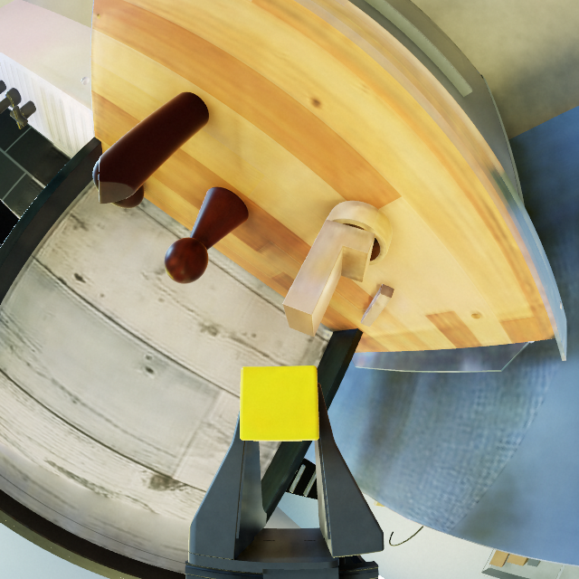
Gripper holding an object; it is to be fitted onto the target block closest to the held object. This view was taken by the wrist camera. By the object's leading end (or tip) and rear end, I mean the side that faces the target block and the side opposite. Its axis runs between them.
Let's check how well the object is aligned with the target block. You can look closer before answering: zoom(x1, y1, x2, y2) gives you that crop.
zoom(180, 260, 390, 470)
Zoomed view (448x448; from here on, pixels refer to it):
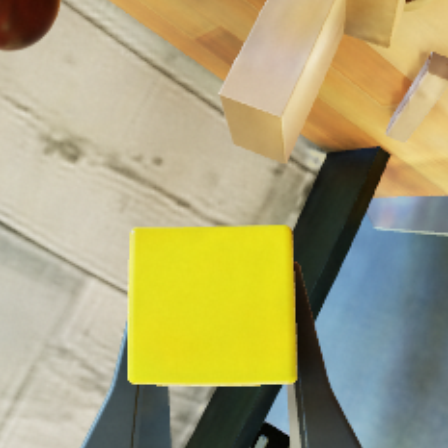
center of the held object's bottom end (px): (220, 249)
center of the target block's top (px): (255, 133)
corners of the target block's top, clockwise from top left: (217, 94), (282, 118), (288, 166), (233, 145)
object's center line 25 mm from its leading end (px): (221, 360)
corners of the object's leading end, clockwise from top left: (128, 225), (292, 223), (281, 262), (173, 265)
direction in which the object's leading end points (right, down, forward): [-0.02, -0.90, 0.43]
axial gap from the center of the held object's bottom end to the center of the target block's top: 28.4 mm
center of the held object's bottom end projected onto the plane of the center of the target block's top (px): (272, 141)
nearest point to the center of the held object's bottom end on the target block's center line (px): (202, 240)
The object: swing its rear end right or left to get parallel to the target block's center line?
left
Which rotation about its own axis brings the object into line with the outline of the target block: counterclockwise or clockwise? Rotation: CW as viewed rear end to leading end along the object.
counterclockwise
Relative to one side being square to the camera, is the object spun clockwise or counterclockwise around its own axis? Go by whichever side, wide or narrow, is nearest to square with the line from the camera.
counterclockwise
